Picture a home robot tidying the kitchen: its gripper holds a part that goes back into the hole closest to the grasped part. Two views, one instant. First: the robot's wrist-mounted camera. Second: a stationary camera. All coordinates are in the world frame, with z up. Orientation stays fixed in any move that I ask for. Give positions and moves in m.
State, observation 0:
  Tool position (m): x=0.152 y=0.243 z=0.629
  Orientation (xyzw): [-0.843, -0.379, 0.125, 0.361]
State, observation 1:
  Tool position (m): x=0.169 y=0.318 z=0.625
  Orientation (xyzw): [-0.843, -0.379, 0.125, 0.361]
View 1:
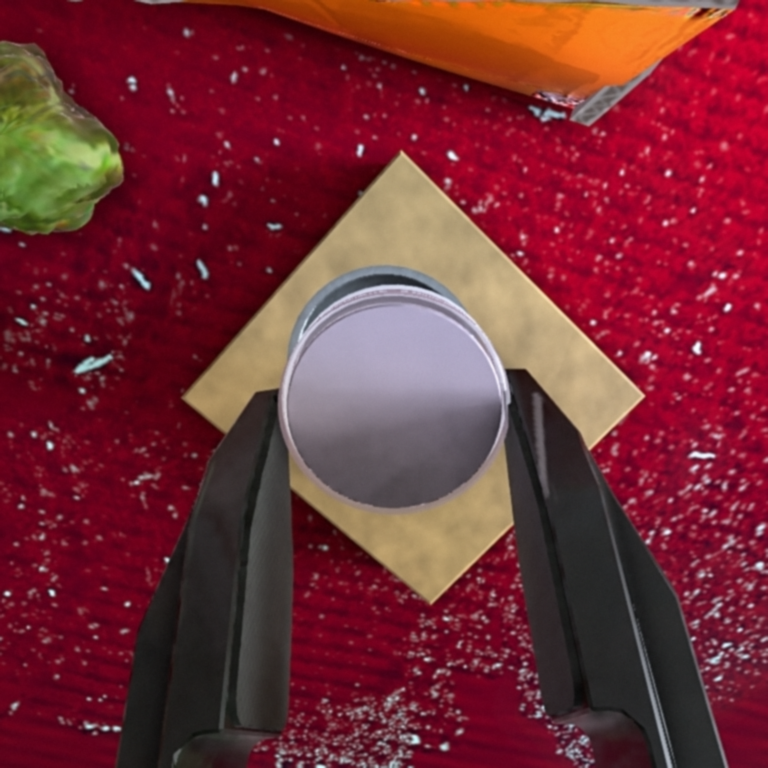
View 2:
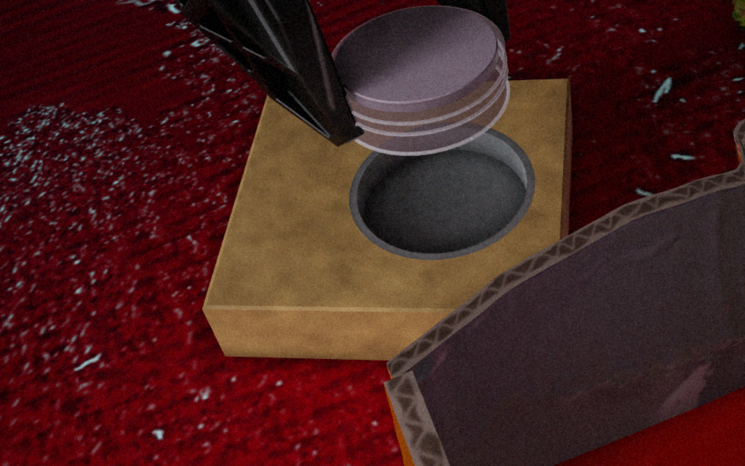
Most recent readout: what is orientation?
[-0.843, -0.379, 0.125, 0.361]
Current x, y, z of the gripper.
x=0.169 y=0.318 z=0.625
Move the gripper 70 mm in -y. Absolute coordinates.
x=0.169 y=0.248 z=0.625
